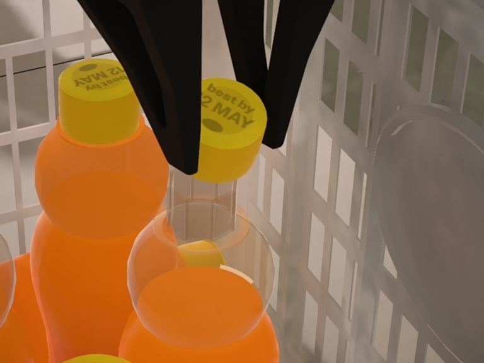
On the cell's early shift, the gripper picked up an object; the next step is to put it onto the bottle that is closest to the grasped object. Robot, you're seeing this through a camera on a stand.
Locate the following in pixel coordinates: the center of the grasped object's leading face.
(212, 147)
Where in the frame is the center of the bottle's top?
(202, 181)
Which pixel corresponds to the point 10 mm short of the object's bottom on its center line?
(218, 127)
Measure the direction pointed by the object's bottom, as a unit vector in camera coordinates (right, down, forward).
[-0.19, 0.57, 0.80]
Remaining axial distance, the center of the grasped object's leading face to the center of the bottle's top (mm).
8 mm
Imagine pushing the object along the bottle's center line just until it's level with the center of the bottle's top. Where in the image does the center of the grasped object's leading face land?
(211, 168)
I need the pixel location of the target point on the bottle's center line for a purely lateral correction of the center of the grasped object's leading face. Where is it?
(202, 159)
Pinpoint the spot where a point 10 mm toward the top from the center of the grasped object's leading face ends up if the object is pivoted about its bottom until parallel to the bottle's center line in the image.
(213, 120)
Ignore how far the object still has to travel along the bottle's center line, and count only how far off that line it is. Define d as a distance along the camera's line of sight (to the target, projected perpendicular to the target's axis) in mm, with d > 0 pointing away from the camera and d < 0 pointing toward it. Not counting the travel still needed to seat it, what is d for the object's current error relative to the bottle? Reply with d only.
7
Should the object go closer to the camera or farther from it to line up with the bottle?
Closer
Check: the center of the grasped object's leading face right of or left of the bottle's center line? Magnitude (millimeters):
3 mm right
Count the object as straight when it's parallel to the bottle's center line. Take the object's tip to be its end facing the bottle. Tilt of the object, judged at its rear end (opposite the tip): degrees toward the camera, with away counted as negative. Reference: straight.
19°
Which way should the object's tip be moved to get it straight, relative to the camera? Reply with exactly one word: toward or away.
toward
